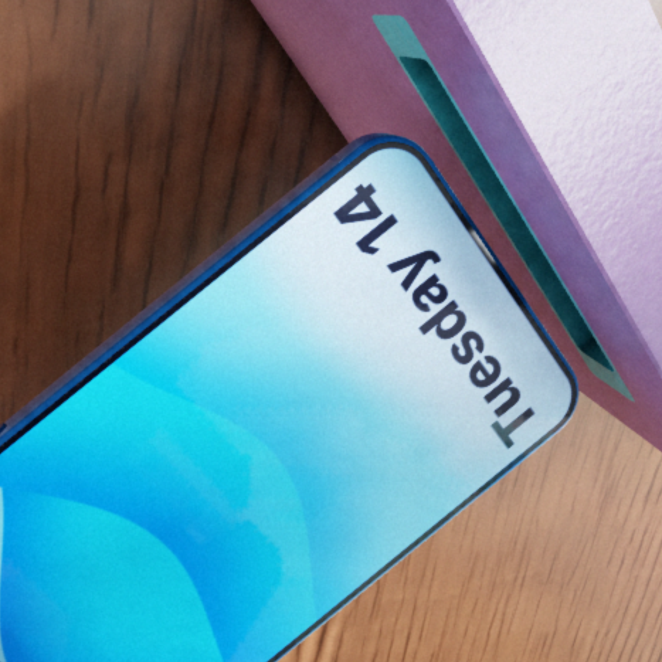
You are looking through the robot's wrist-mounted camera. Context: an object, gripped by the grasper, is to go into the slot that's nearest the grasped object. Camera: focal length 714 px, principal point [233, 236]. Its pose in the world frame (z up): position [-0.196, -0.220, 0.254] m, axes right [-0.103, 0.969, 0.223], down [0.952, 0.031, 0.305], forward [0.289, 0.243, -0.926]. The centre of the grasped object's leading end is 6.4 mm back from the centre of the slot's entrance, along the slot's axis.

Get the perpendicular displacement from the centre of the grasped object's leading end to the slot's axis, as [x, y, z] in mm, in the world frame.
[-4.1, -3.8, 1.0]
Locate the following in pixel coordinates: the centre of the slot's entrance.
[514, 225]
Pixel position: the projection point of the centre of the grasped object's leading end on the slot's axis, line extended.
[488, 246]
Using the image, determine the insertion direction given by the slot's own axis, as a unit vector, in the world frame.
[-0.68, 0.73, 0.00]
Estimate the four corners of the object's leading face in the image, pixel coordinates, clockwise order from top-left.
[401, 131], [418, 134], [587, 388], [564, 373]
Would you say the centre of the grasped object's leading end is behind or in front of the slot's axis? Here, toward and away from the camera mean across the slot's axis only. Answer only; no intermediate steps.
Behind
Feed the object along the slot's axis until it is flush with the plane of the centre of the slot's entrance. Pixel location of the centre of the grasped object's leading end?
[523, 244]
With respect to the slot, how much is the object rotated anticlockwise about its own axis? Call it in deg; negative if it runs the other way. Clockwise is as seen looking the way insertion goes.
+5
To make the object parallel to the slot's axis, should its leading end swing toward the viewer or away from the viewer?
Toward
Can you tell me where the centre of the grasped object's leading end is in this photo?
[498, 265]
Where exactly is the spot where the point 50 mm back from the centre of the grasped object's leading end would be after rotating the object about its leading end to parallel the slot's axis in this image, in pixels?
[300, 421]
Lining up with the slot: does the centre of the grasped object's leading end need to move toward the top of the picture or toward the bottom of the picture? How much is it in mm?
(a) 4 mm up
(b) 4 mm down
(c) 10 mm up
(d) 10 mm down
a
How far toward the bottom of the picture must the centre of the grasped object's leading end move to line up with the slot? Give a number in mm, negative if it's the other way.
-4
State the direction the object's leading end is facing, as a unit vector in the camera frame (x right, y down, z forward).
[0.78, -0.63, 0.01]
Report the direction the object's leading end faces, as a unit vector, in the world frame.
[-0.67, 0.74, -0.03]
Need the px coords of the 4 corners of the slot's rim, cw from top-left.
[397, 55], [426, 59], [616, 374], [579, 350]
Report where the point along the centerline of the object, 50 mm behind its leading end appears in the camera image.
[301, 424]
